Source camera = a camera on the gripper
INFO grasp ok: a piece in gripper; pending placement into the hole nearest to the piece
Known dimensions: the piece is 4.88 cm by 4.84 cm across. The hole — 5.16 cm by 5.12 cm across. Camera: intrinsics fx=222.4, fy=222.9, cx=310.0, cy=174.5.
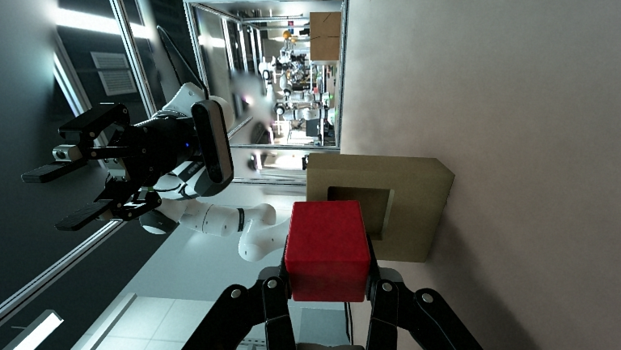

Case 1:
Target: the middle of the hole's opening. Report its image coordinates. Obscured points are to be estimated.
(357, 214)
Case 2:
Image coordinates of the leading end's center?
(326, 222)
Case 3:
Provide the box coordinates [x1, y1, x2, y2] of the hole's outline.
[324, 186, 395, 240]
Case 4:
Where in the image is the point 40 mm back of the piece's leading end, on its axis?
(327, 269)
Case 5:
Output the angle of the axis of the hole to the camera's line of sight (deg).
37 degrees
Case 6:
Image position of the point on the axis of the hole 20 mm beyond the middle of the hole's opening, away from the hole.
(360, 231)
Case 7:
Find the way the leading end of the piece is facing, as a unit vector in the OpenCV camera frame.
[0.04, -0.58, 0.82]
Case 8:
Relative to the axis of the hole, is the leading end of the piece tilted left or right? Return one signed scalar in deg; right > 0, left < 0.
0
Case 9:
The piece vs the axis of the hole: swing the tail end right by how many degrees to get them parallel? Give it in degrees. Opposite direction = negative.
0
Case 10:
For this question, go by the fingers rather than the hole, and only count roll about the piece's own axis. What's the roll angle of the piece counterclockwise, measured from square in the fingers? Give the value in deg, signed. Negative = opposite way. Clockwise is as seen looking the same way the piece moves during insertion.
+1
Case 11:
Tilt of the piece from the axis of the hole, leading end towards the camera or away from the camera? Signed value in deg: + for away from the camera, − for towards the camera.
-9
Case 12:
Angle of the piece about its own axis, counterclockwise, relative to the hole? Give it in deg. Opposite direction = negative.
+4
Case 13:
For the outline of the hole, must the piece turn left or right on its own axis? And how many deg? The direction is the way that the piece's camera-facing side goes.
right, 4 degrees
